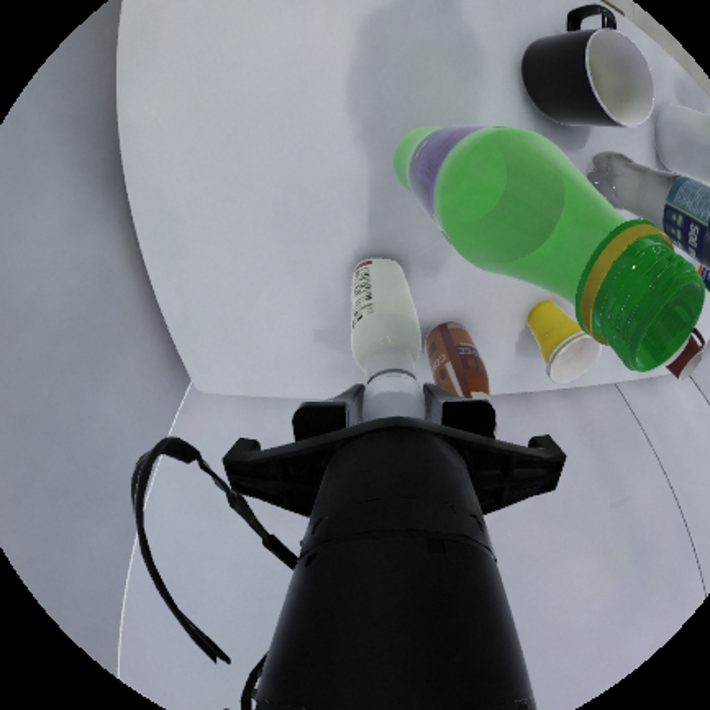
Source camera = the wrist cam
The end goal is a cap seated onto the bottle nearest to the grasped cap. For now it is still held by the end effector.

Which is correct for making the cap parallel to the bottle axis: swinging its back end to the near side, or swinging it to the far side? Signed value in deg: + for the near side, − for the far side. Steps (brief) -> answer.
If it were straight, the cap would be seen about 52° from end-on
It's seen about 36° from end-on
Its back end leans 52 - 36 = 16° to the near side, so its leading end points to the far side
=> -16
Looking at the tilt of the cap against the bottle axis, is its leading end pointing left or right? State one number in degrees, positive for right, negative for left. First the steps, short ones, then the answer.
Leading end at (393, 398)
10 mm back along its center line: (393, 408)
If it were straight, that would be at (395, 411)
The difference has a component of 1.1 px left
At about 1.63 px/mm, that's 1.1 / 1.63 = 0.7 mm
Its back end leans asin(0.7 / 10) = 4° that way, so its leading end points right
=> 4
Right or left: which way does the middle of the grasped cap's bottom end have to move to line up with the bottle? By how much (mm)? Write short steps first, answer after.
Leading end at (393, 398), bottle at (392, 386)
Gap along the axis ≈ 7.1 mm
Pushed straight on, it lands at (392, 390)
Its miss has a component of 0.2 px right
Scale that way ≈ 1.54 px/mm
Offset = 0.2 / 1.54 = 0.1 mm
=> Left, 0.1 mm
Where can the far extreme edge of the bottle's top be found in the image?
(394, 402)
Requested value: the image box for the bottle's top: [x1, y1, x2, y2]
[366, 368, 417, 402]
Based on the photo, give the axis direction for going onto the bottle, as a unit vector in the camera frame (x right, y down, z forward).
[-0.05, -0.63, 0.77]
